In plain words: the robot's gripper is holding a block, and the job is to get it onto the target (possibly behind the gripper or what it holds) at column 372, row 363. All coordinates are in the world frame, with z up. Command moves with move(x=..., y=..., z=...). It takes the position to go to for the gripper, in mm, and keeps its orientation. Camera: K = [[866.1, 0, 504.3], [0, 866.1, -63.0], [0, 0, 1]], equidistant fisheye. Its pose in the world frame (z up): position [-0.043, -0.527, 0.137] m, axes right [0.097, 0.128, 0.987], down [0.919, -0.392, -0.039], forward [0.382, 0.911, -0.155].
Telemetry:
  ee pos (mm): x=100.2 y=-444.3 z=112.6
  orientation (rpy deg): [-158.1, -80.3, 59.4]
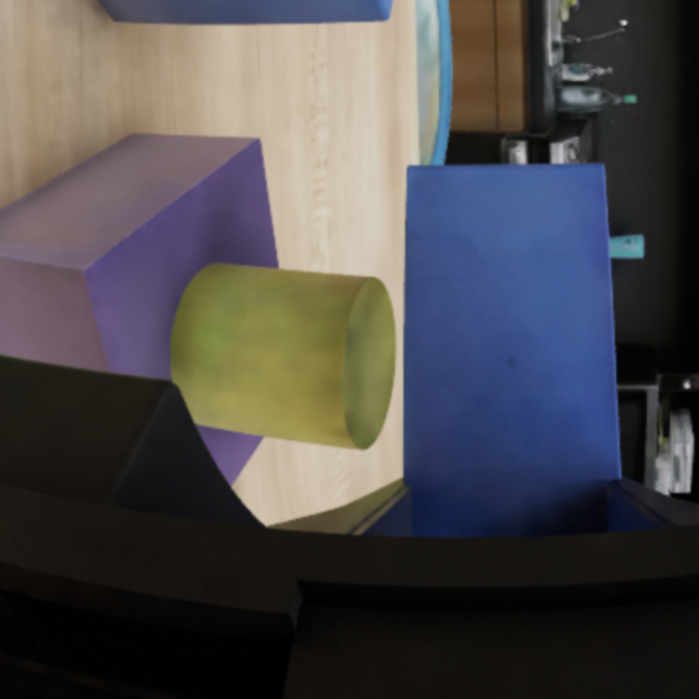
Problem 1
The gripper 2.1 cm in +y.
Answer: move(x=100.2, y=-423.3, z=112.6)

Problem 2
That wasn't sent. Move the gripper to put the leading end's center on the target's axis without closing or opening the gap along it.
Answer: move(x=96.4, y=-444.6, z=112.6)
